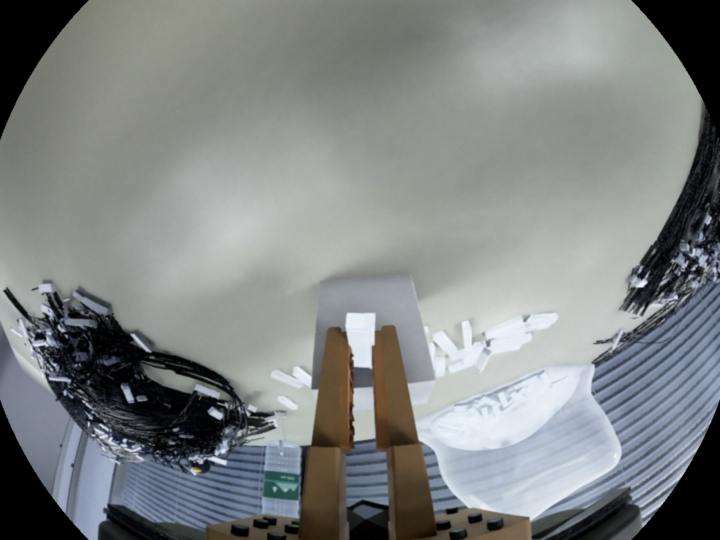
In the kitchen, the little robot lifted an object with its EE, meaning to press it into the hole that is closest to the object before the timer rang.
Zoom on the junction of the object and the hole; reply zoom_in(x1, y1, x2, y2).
zoom_in(290, 290, 420, 420)
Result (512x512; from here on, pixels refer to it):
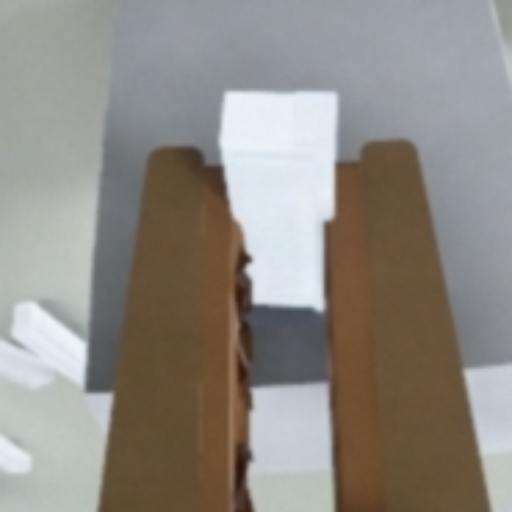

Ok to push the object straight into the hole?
Not yet. Swing the object's back end 8° to the far side, pivoting on its leading end. Turn it 7° counterclockwise, as seen from its back end. Move the object 2 mm left and 3 mm to the far side. Then slide it straight in.

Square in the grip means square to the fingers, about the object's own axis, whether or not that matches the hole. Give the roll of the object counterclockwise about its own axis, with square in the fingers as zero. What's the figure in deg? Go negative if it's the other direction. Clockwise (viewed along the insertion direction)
-5
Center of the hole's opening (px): x=271, y=295
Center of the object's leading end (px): x=289, y=286
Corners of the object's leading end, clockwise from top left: x=250, y=260, x=332, y=264, x=330, y=312, x=246, y=308
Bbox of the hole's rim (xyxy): [222, 262, 323, 329]
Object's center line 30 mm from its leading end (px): x=279, y=128
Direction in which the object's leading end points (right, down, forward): [0.03, 0.65, 0.76]
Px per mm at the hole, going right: 10.1
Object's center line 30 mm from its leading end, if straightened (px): x=264, y=78
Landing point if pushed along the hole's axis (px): x=294, y=323
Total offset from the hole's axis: 4 mm
